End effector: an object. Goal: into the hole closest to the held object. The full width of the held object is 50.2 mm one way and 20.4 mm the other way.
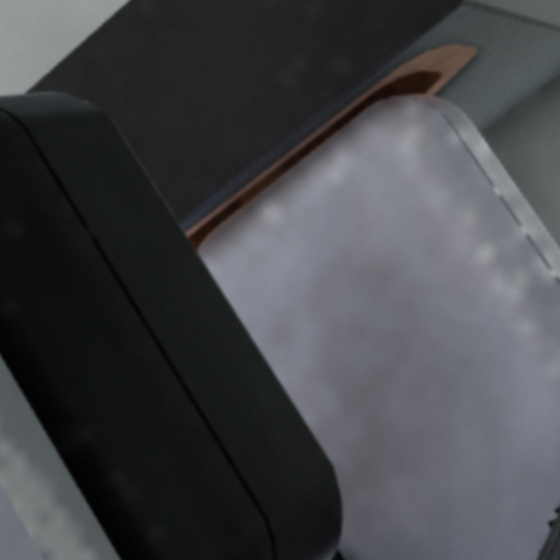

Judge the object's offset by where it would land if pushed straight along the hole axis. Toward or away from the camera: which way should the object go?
Away from the camera

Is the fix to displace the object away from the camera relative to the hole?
Yes
